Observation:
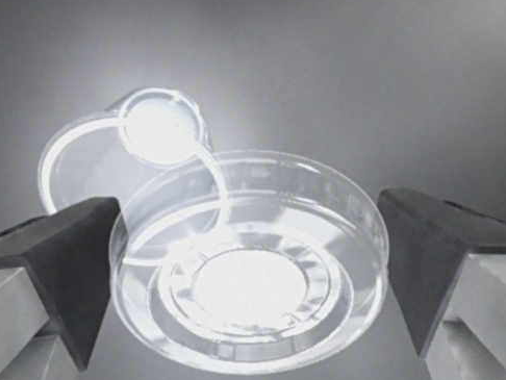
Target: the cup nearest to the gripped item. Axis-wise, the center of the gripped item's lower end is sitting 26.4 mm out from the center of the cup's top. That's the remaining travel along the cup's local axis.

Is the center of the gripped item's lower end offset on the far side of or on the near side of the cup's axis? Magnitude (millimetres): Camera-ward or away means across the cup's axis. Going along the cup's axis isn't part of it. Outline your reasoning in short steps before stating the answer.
Leading end at (250, 268), cup at (137, 201)
Gap along the axis ≈ 26.4 mm
Pushed straight on, it lands at (249, 181)
Its miss has a component of 38.9 px to the near side
Scale that way ≈ 3.55 px/mm
Offset = 38.9 / 3.55 = 11.0 mm
Answer: 11.0 mm to the near side
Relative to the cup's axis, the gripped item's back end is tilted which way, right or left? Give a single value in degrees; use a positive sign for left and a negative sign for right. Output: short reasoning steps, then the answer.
Leading end at (250, 268)
10 mm back along its center line: (250, 317)
If it were straight, that would be at (251, 316)
The difference has a component of 0.2 px left
At about 6.42 px/mm, that's 0.2 / 6.42 = 0.0 mm
Its back end leans asin(0.0 / 10) = 0° that way
Answer: 0
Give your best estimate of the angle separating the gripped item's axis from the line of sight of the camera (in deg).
47
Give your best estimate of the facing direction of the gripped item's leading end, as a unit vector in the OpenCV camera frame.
[-0.03, -0.61, 0.79]
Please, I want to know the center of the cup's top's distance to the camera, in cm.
10.0 cm
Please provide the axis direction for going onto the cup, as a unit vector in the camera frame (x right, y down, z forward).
[-0.03, -0.61, 0.79]
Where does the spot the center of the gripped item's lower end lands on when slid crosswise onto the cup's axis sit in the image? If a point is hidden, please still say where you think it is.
(106, 292)
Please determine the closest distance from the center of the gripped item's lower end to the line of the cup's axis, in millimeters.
26.2
